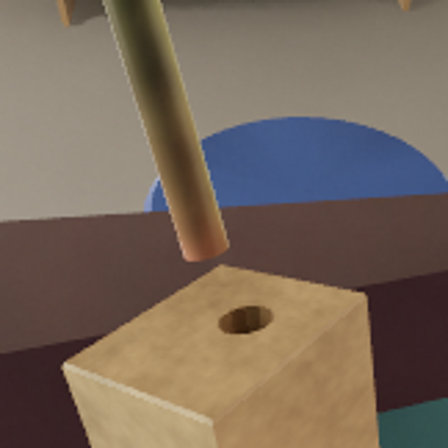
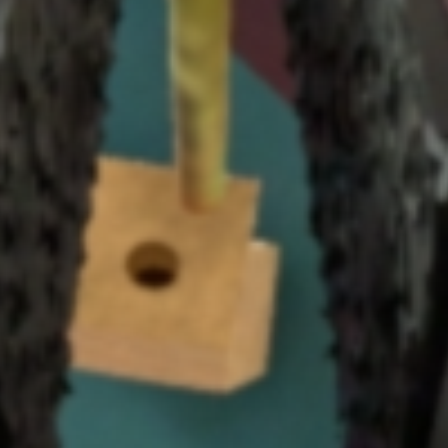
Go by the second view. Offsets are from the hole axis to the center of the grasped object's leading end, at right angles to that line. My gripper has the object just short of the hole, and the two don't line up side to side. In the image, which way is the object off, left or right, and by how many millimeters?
Right, 6.3 mm
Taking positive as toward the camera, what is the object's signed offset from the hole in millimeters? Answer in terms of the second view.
-8.3 mm
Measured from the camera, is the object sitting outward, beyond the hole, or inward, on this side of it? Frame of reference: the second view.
Outward
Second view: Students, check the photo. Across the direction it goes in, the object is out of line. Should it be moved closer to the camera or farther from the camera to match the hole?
Closer
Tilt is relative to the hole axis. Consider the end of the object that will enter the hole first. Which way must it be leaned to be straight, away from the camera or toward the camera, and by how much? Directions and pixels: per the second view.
Away from the camera, 5.2°
